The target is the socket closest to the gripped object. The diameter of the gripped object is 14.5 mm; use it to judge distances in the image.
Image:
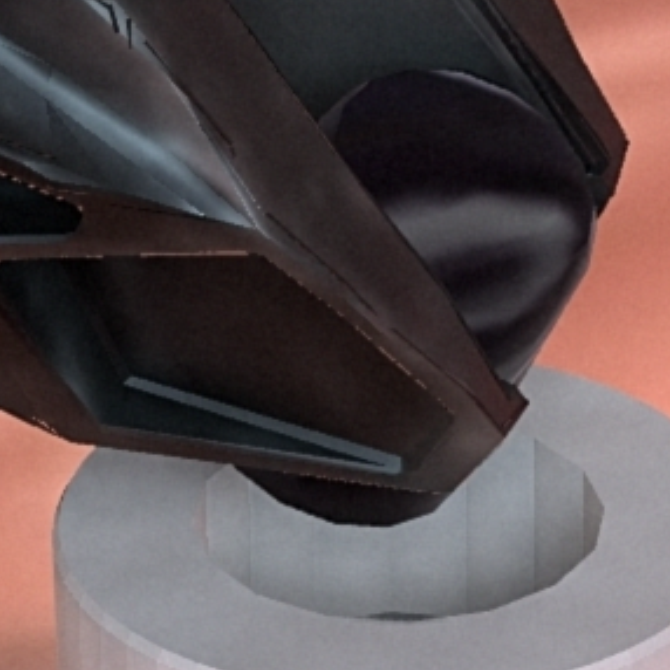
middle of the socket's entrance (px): (398, 514)
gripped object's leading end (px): (332, 410)
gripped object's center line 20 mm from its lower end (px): (476, 153)
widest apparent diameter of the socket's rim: 405 px
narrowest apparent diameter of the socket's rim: 204 px
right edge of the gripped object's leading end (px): (470, 443)
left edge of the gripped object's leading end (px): (193, 377)
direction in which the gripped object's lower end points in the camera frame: [-0.32, 0.62, 0.71]
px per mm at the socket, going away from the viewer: 10.0
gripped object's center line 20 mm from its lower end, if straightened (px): (327, 51)
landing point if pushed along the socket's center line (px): (334, 505)
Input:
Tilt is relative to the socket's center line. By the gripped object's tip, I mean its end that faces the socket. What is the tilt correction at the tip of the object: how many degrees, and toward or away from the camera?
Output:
20° toward the camera
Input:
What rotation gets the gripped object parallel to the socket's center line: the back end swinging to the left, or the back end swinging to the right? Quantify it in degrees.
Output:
left, 21°
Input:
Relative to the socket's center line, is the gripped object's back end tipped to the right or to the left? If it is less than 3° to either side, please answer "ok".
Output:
right
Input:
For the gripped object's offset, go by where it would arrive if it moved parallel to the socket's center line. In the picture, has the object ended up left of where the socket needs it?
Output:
Yes
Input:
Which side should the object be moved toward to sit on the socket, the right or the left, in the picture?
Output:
right
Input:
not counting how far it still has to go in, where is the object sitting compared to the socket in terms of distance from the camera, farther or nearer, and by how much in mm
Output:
farther, 1 mm
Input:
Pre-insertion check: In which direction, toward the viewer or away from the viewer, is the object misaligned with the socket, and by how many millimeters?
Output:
Away from the viewer, 1 mm
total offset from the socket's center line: 3 mm
